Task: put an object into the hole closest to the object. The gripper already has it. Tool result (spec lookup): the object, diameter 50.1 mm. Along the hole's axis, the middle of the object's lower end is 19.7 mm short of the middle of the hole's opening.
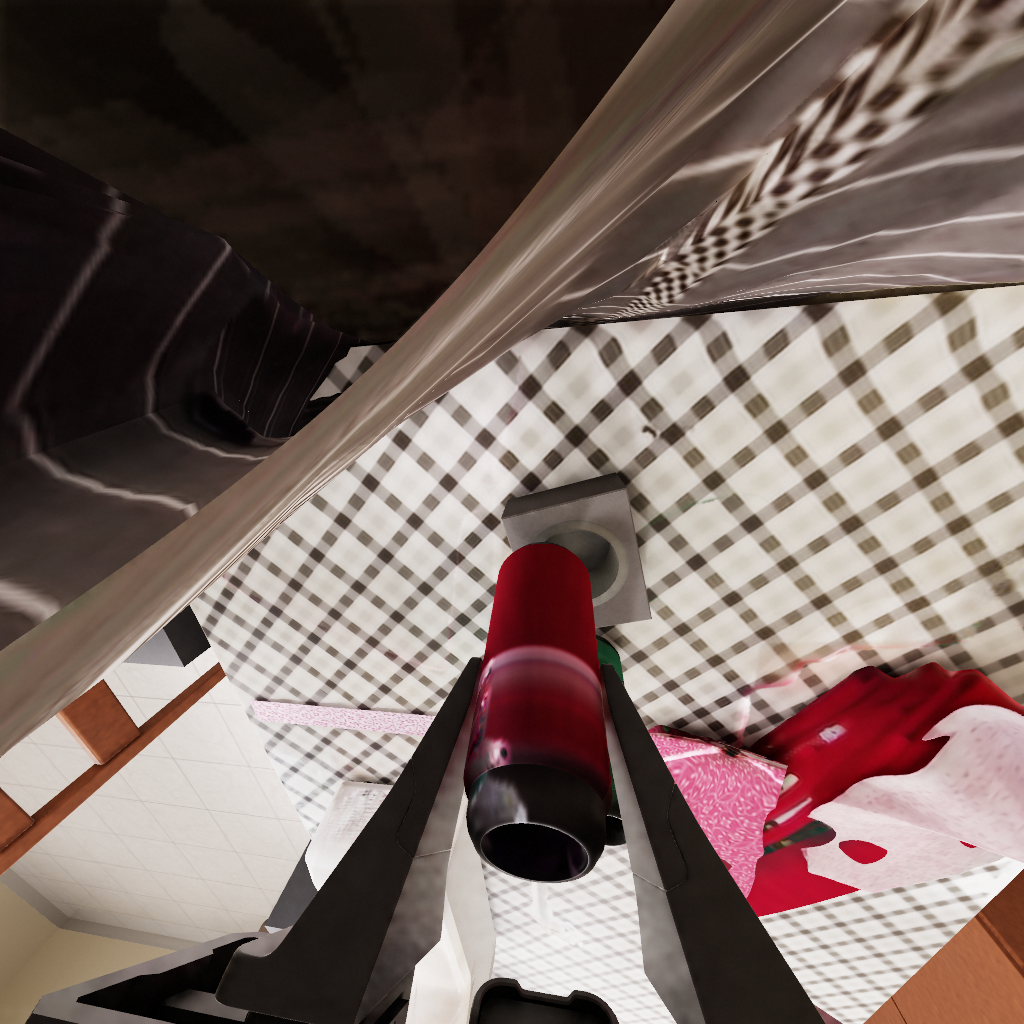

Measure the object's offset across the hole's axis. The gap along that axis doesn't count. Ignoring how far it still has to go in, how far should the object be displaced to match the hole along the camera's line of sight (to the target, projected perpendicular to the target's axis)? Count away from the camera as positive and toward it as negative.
+7 mm
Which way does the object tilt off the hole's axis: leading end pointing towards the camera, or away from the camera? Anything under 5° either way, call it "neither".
neither
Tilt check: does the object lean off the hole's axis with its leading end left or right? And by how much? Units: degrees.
0°
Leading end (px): (543, 576)
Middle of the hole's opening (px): (575, 567)
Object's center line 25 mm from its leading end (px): (542, 604)
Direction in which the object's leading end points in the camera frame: [0.11, -0.37, 0.92]
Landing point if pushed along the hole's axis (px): (544, 558)
